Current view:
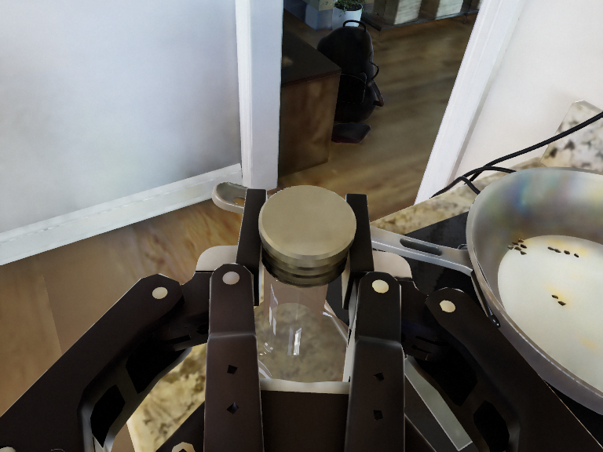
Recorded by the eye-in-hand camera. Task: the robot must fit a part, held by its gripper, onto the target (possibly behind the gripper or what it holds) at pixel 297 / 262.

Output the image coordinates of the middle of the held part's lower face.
(304, 249)
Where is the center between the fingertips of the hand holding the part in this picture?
(305, 211)
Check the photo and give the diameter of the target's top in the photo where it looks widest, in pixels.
67 px
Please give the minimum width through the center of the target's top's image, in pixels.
52 px
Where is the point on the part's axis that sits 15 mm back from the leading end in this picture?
(307, 221)
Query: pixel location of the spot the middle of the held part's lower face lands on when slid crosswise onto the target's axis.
(299, 241)
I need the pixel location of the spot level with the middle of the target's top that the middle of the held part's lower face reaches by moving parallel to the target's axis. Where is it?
(302, 270)
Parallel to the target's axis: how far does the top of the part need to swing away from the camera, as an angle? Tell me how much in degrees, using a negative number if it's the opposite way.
5
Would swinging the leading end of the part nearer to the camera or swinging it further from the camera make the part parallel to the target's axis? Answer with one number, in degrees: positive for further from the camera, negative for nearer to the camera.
-5
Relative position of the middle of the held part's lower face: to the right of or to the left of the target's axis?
Right
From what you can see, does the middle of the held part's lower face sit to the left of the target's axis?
No
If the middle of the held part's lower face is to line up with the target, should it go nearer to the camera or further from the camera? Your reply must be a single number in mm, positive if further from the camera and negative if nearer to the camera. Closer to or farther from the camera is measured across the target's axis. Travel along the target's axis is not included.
3.8
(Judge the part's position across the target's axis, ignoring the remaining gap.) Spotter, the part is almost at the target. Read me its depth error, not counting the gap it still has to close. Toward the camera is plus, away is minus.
+3.8 mm
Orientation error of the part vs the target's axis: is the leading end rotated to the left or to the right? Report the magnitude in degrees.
0°
